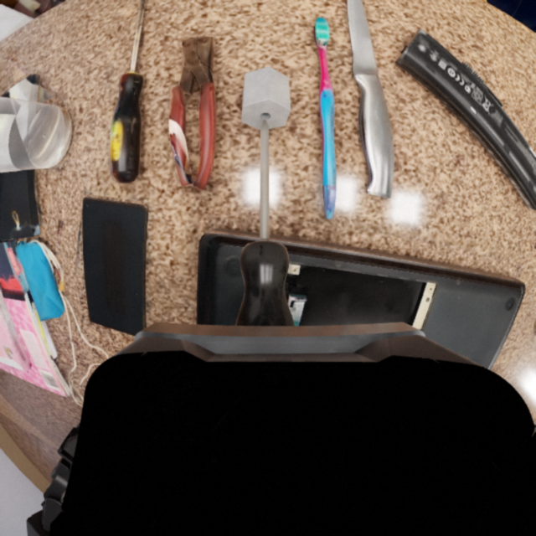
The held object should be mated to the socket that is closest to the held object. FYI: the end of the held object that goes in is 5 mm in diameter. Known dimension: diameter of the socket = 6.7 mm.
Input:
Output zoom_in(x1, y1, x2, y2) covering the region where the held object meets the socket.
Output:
zoom_in(200, 80, 300, 180)
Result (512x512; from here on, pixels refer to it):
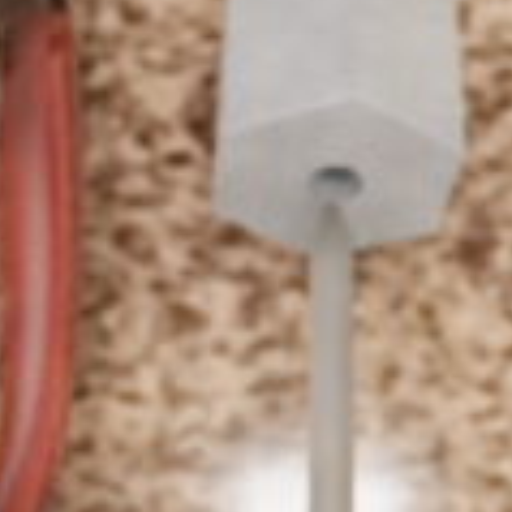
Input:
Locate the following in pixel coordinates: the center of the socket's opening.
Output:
(335, 183)
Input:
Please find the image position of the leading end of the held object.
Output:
(331, 205)
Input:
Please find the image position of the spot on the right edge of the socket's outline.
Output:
(363, 183)
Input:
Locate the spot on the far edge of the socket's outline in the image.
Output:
(335, 200)
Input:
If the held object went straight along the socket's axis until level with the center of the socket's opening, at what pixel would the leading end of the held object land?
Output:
(331, 200)
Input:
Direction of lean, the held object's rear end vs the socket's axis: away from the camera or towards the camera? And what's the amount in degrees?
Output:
Away, 2°
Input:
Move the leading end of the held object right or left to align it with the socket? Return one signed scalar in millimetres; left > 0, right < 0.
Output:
0
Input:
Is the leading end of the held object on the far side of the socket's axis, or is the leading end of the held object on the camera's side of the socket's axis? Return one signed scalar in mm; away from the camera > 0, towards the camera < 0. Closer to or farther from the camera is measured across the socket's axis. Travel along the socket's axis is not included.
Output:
3
